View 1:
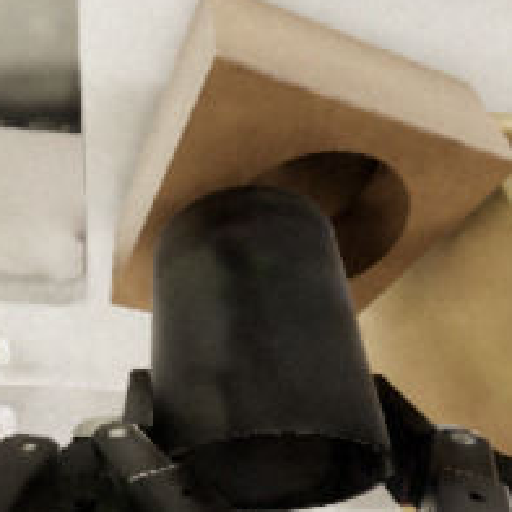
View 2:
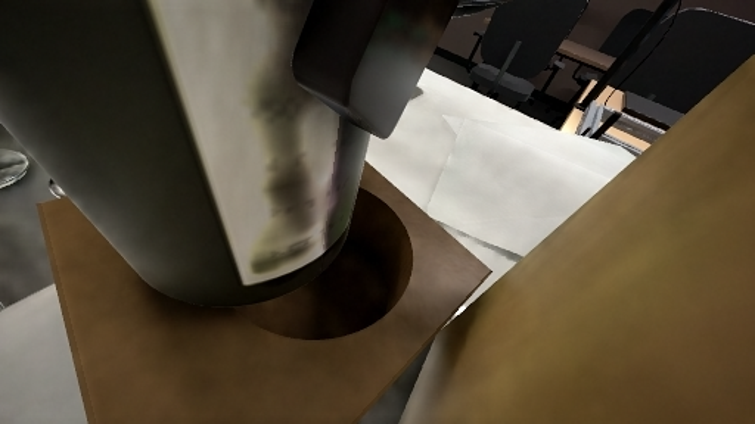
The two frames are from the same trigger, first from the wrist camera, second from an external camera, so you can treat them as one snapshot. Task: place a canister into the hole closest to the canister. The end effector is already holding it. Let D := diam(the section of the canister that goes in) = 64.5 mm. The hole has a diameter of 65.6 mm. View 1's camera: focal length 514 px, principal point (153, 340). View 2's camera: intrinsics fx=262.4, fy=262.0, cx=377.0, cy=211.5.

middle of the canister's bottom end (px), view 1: (241, 253)
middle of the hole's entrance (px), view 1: (309, 233)
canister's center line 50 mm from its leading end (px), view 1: (254, 373)
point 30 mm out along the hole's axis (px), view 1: (325, 299)
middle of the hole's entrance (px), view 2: (323, 240)
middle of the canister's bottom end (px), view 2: (254, 217)
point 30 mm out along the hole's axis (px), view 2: (332, 172)
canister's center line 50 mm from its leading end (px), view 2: (224, 54)
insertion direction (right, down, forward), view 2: [-0.23, 0.67, 0.70]
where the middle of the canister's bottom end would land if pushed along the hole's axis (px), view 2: (254, 221)
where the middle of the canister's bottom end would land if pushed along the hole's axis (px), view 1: (240, 249)
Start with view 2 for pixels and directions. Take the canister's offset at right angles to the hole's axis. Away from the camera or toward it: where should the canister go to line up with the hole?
Toward it
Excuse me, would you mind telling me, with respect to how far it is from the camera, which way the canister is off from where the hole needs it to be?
Too far from the camera
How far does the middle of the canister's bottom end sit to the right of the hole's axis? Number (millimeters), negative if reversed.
-22.3
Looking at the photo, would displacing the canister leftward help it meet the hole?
No
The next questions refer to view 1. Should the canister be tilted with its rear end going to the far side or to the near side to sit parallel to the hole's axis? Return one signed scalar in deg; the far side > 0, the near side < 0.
-1
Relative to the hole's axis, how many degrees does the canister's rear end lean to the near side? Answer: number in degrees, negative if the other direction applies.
-1
